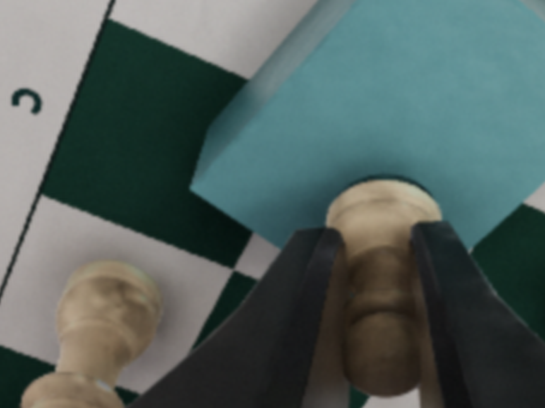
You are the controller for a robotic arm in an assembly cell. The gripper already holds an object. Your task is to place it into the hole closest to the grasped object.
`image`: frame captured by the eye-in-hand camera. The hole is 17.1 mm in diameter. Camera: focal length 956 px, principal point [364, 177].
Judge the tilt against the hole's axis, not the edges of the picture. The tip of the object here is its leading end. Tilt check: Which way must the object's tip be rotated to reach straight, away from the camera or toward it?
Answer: The tip must be rotated 10° away from the camera.

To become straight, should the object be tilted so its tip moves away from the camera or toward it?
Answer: It should be tilted so its tip moves away from the camera.

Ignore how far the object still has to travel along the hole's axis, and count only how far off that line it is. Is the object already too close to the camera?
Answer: Yes

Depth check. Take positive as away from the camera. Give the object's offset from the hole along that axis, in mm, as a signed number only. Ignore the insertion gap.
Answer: -6

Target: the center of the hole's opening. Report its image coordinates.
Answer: [384, 221]

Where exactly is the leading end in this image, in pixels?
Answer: [384, 222]

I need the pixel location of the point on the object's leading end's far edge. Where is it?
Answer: [384, 262]

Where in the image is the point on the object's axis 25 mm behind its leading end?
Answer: [385, 363]

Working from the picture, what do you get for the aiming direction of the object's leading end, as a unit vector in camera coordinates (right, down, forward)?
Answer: [0.01, -0.66, 0.75]

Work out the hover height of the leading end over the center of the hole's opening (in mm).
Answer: 10 mm

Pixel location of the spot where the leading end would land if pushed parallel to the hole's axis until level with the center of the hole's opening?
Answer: [383, 185]

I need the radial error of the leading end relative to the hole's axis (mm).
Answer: 6 mm
